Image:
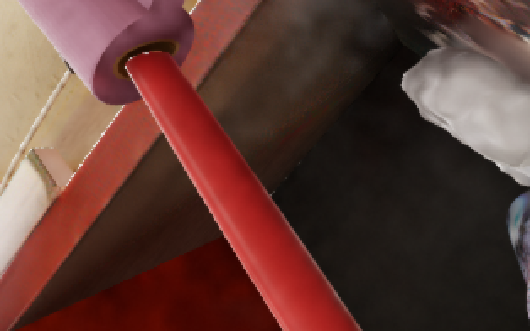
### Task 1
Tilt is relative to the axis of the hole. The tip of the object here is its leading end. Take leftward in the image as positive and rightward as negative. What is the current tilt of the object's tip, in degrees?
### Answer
-8°
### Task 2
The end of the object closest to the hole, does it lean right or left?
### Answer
It leans right.
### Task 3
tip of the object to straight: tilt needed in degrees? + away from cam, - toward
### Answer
+3°
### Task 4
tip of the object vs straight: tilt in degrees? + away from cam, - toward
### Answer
-3°
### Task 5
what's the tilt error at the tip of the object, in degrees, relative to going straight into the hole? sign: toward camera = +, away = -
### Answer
+3°
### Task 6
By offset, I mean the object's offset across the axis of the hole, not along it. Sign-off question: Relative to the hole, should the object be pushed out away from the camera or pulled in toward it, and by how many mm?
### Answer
Out away from the camera, 3.7 mm
